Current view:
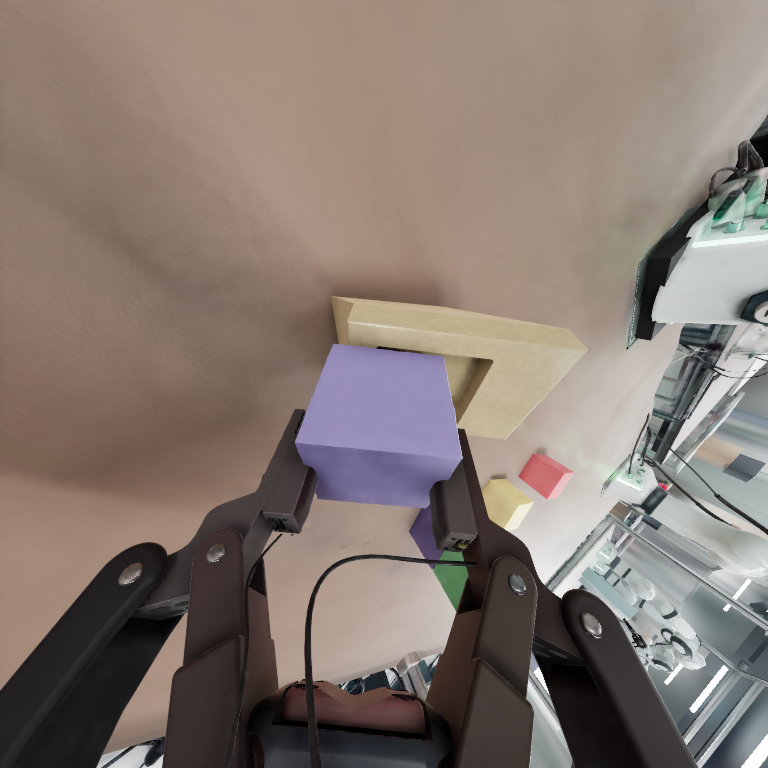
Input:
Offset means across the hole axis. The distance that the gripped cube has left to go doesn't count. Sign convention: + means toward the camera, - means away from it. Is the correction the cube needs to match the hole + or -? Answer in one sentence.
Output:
The correction is -.
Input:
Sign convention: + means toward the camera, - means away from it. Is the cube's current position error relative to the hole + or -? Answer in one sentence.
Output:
The error is +.
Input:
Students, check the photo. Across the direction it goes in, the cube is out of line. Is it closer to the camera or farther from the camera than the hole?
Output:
Closer
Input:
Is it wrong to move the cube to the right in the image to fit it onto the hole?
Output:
No
